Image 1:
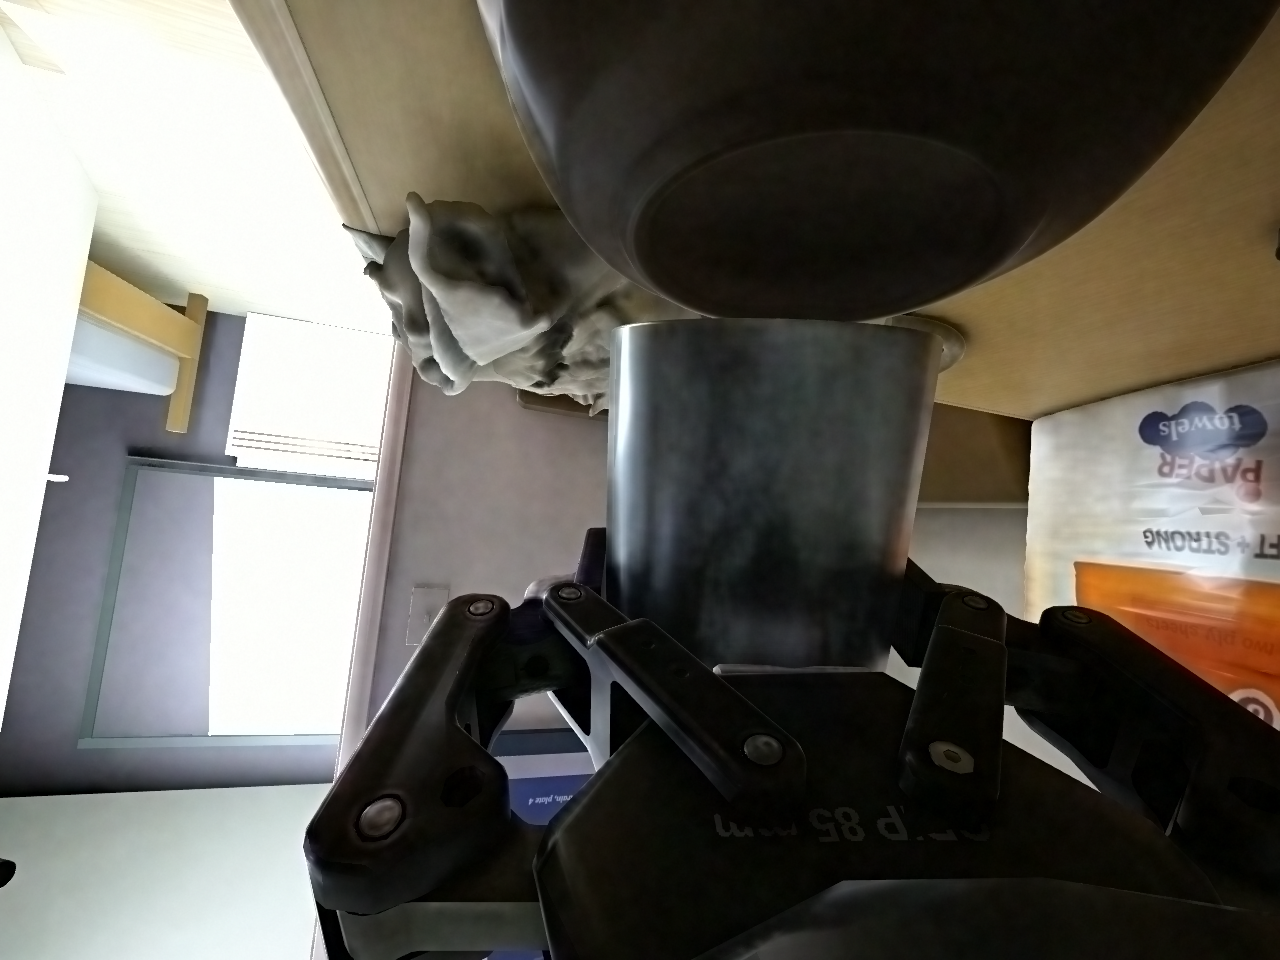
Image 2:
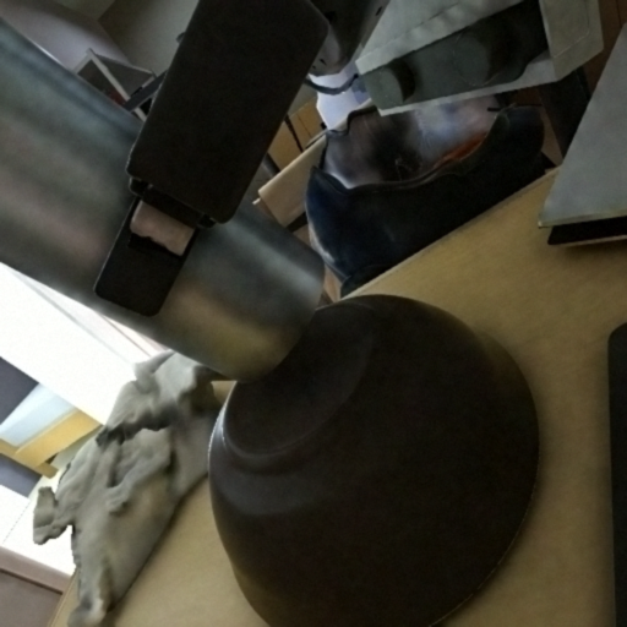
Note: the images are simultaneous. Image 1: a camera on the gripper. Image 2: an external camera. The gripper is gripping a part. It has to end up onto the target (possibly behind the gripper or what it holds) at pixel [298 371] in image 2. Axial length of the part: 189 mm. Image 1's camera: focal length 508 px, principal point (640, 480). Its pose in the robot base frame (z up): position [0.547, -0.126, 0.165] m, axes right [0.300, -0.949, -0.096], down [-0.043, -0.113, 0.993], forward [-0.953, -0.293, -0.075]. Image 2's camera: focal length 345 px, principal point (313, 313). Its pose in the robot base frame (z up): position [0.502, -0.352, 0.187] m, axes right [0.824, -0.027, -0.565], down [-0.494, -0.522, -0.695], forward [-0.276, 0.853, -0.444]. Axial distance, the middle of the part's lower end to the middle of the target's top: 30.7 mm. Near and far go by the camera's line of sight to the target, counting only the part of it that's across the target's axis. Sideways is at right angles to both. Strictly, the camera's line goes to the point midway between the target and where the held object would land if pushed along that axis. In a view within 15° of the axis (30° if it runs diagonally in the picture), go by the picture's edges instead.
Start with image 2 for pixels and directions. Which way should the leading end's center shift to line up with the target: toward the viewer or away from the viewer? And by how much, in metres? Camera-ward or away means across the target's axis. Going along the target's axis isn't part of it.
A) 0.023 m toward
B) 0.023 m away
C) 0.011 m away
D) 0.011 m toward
D

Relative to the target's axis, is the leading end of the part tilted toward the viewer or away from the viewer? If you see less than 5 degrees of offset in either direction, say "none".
none

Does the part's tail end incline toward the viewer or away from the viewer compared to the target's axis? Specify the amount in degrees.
1 degree toward

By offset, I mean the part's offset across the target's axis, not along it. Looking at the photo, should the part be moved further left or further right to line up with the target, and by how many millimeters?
Further left, 11 mm

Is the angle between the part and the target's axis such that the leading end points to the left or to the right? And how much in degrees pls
15 degrees right

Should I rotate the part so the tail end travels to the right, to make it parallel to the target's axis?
Yes

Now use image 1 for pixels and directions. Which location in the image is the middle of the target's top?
(808, 249)

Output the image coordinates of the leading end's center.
(765, 338)

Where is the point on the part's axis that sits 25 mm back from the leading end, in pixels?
(757, 434)

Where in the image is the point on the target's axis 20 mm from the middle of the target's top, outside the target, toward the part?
(803, 317)

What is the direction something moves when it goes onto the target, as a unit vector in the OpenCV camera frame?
[0.10, -0.99, 0.07]

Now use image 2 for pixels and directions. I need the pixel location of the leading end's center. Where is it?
(274, 314)

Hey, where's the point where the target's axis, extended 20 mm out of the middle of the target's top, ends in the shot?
(276, 348)

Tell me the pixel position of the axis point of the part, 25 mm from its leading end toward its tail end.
(235, 290)

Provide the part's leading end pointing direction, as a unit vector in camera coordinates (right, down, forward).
[0.74, 0.49, 0.47]

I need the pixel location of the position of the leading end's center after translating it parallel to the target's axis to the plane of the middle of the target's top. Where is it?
(307, 350)

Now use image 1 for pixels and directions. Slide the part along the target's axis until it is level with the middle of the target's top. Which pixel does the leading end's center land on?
(774, 225)

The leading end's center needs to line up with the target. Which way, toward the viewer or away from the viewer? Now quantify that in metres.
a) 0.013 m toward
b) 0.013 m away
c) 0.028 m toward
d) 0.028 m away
b

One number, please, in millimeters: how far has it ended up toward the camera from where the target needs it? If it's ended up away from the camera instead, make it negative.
+13 mm

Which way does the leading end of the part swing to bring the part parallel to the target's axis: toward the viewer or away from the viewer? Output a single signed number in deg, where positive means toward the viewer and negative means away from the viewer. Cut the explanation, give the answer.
-15

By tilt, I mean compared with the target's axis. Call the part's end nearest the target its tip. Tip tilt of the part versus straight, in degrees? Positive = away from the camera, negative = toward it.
-15°
